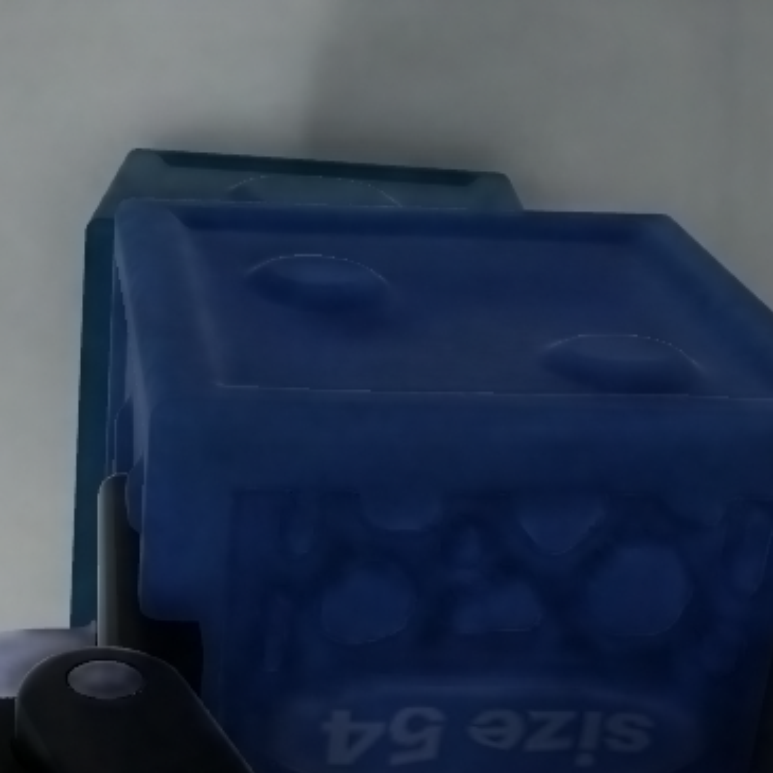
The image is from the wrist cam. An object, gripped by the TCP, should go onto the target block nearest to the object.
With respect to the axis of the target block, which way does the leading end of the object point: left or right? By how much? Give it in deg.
Left, 7°

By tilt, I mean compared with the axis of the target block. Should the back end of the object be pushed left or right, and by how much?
Left, 7°

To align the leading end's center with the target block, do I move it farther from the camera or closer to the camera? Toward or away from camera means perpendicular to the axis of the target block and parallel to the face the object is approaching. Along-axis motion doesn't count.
Farther

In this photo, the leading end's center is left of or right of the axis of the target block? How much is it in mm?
Right, 7.8 mm

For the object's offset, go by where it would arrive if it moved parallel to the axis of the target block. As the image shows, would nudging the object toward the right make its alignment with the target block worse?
Yes

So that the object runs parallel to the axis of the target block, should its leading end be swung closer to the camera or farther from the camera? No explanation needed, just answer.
Farther

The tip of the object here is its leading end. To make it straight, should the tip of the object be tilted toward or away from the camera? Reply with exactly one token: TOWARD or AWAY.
AWAY

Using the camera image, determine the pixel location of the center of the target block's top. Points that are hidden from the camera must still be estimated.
(297, 459)

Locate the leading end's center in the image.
(368, 460)

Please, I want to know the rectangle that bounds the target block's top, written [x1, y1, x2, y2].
[67, 219, 552, 681]

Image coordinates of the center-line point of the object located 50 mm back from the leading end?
(466, 719)

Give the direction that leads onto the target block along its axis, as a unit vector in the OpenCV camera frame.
[0.09, -0.38, 0.92]

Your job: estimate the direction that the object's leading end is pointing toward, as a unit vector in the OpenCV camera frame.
[-0.03, -0.47, 0.88]

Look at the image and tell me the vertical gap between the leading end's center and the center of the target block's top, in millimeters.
35.6 mm

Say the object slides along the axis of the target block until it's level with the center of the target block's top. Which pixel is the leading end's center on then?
(357, 368)

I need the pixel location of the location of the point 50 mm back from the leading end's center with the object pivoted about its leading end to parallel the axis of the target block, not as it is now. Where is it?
(390, 659)
